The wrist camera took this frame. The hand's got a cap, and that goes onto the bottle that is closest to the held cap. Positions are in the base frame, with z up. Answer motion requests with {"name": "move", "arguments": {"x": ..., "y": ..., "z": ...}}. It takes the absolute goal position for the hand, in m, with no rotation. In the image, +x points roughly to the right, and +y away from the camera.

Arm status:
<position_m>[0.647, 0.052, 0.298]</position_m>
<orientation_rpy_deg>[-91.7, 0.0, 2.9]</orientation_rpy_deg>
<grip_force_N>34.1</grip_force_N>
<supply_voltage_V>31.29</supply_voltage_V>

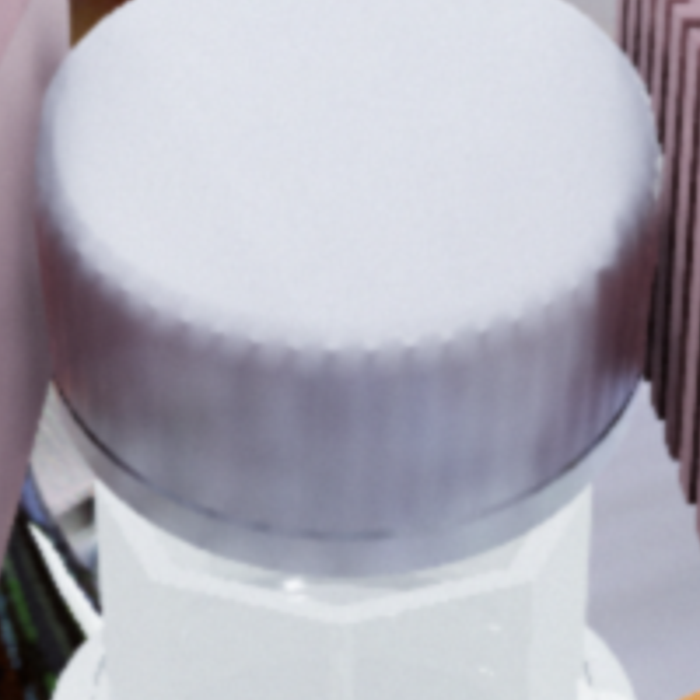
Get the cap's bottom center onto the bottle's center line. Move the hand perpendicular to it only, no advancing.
{"name": "move", "arguments": {"x": 0.647, "y": 0.048, "z": 0.298}}
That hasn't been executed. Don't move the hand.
{"name": "move", "arguments": {"x": 0.647, "y": 0.052, "z": 0.298}}
